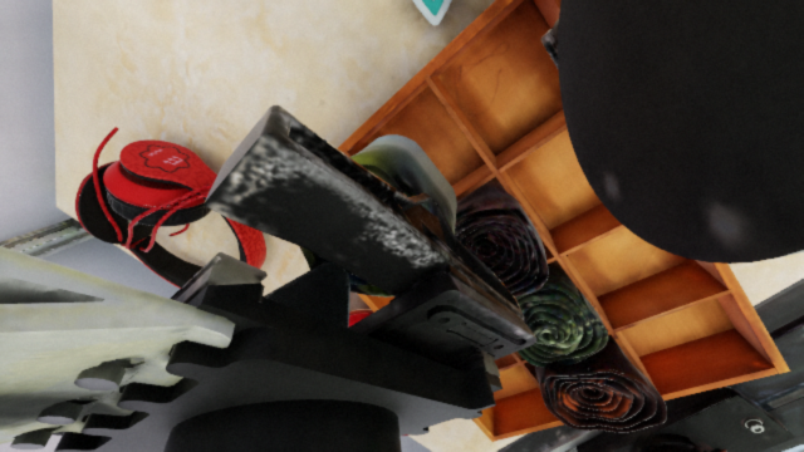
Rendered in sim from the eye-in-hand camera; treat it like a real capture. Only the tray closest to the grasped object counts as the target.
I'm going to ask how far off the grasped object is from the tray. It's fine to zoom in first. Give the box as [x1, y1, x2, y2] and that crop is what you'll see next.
[290, 0, 610, 320]
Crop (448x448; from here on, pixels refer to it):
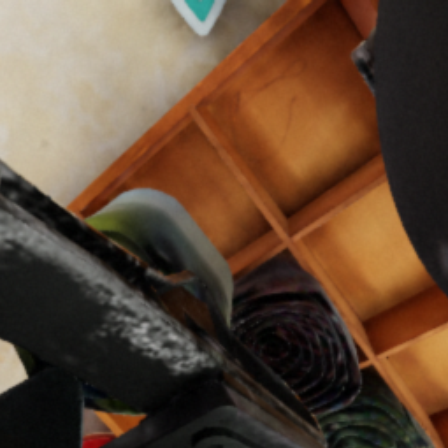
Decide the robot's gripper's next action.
Swing the grasped object's tail end 3 deg left and 2 deg up in the image, pivoting on its leading end. Shift the grasped object 11.0 mm right and 20.5 mm up in the image. Then slide it straight in.
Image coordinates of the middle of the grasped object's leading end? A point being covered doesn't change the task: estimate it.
[143, 278]
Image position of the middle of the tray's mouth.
[177, 226]
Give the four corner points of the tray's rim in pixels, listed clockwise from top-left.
[79, 211], [188, 110], [283, 241], [167, 319]
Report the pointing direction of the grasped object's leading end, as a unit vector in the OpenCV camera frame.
[0.18, -0.45, 0.88]
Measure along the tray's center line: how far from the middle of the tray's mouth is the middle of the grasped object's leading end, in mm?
Unclear at this size: probably 23 to 49 mm. A closer look would help.
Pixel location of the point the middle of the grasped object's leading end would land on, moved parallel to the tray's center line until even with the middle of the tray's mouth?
[157, 260]
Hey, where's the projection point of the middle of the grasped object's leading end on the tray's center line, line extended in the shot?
[164, 241]
